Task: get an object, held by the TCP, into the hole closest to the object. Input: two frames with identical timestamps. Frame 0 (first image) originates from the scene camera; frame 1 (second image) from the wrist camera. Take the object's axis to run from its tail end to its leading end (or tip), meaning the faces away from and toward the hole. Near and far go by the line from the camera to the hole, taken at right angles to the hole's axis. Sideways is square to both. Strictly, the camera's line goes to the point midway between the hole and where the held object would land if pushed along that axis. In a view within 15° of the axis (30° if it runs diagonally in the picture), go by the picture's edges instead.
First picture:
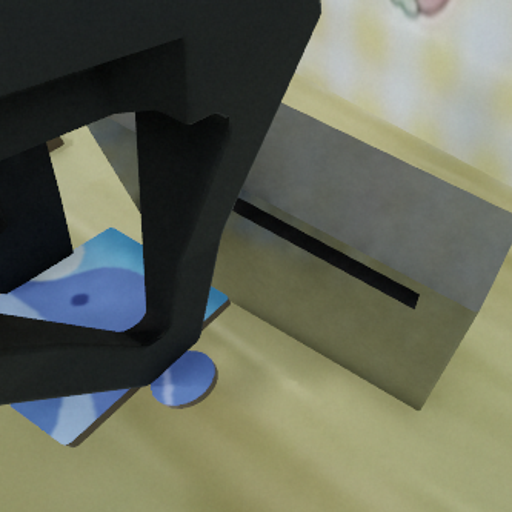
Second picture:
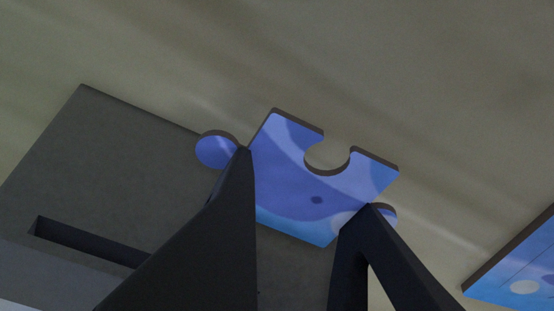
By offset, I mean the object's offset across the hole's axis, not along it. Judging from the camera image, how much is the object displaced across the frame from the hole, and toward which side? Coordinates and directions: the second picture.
21.5 mm toward the right
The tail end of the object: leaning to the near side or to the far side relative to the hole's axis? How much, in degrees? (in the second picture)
1° to the far side
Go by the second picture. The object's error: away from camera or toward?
Away from the camera.
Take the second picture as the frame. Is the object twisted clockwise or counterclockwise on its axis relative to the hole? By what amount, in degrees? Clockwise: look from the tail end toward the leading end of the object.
0°
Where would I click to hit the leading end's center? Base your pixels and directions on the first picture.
(170, 263)
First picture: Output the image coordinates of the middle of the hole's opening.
(288, 233)
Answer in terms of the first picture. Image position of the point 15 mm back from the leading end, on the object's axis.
(115, 305)
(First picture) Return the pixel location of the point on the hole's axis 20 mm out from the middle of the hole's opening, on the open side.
(220, 293)
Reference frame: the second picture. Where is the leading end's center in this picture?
(270, 223)
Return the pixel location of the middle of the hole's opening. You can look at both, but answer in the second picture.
(153, 265)
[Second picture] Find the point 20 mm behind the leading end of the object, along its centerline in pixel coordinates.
(302, 185)
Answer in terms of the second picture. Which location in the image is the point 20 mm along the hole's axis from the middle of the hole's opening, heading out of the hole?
(175, 227)
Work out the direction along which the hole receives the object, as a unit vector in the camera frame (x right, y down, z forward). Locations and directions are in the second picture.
[-0.46, 0.64, 0.61]
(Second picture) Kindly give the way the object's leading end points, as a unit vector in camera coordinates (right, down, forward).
[-0.47, 0.65, 0.60]
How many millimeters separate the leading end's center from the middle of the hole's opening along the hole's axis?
13.4 mm
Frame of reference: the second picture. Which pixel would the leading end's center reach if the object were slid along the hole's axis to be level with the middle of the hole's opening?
(252, 245)
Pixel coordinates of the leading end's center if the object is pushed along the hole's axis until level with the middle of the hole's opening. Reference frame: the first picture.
(211, 233)
